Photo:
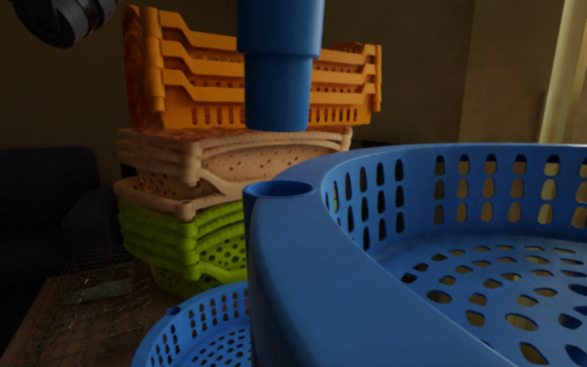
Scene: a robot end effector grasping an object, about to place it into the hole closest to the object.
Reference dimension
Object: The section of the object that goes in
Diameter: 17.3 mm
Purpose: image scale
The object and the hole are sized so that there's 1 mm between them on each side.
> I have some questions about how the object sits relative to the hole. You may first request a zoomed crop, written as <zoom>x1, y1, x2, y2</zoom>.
<zoom>150, 0, 410, 260</zoom>
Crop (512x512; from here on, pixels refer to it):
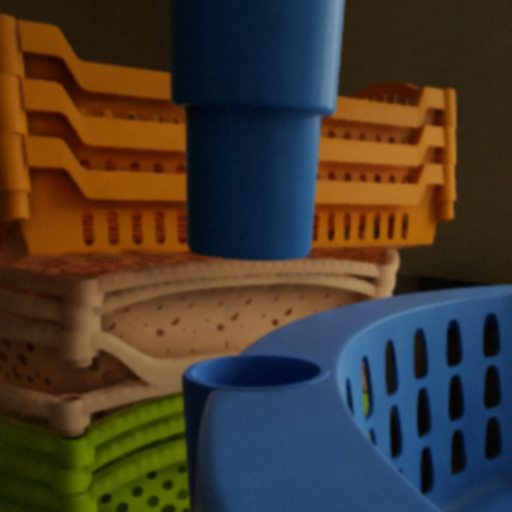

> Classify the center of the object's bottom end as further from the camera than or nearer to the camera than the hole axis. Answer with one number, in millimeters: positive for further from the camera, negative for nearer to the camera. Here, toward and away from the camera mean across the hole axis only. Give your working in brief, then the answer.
Leading end at [249, 251], hole at [256, 369]
Gap along the axis ≈ 18.4 mm
Pushed straight in, it lands at [251, 378]
Its miss has a component of 8.7 px nearer to the camera
Scale that way ≈ 1.67 px/mm
Offset = 8.7 / 1.67 = 5.2 mm
=> -5.2

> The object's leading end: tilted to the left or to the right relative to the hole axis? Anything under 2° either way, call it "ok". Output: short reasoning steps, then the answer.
Leading end at [249, 251]
20 mm back along its center line: [254, 94]
If it were straight, that would be at [246, 96]
The difference has a component of 7.9 px to the right
At about 7.69 px/mm, that's 7.9 / 7.69 = 1.0 mm
Its tail end leans asin(1.0 / 20) = 3° that way, so its leading end points to the left
=> left

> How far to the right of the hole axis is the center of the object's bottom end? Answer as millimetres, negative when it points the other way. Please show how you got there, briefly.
Leading end at [249, 251], hole at [256, 369]
Gap along the axis ≈ 18.4 mm
Pushed straight in, it lands at [251, 378]
Its miss has a component of 5.5 px to the left
Scale that way ≈ 6.64 px/mm
Offset = 5.5 / 6.64 = 0.8 mm
=> -0.8

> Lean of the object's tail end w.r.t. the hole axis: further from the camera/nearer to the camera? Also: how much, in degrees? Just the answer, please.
nearer, 5°

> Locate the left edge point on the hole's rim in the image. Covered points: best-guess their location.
[193, 370]

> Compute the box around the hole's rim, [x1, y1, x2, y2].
[193, 355, 319, 387]

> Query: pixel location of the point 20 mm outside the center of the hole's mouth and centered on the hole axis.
[254, 238]

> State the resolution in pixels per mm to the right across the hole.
6.5

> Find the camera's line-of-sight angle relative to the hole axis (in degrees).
76°
